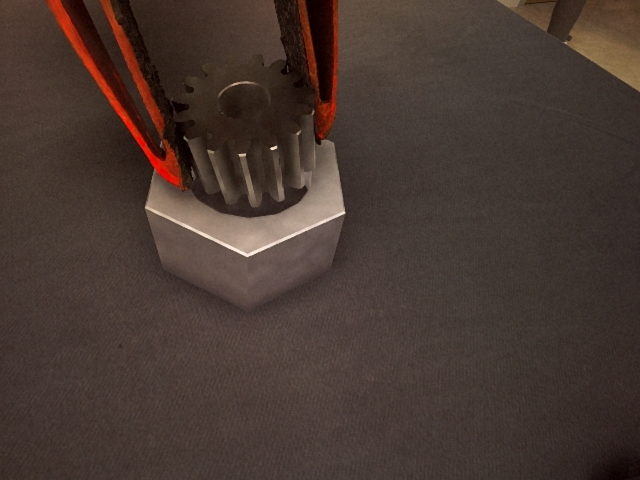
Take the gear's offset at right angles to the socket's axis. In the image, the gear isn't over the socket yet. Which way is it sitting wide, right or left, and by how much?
Right, 1.9 mm
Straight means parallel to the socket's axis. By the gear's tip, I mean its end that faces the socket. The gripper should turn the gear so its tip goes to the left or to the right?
So the tip goes to the left.
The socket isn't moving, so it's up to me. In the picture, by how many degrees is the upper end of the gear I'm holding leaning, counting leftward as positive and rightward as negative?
8.4°
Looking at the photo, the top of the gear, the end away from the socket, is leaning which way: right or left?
left
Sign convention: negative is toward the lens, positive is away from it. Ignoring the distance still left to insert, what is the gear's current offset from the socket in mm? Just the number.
1.8
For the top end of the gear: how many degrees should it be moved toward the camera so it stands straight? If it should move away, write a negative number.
-8.3°
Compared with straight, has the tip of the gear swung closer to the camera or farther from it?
farther
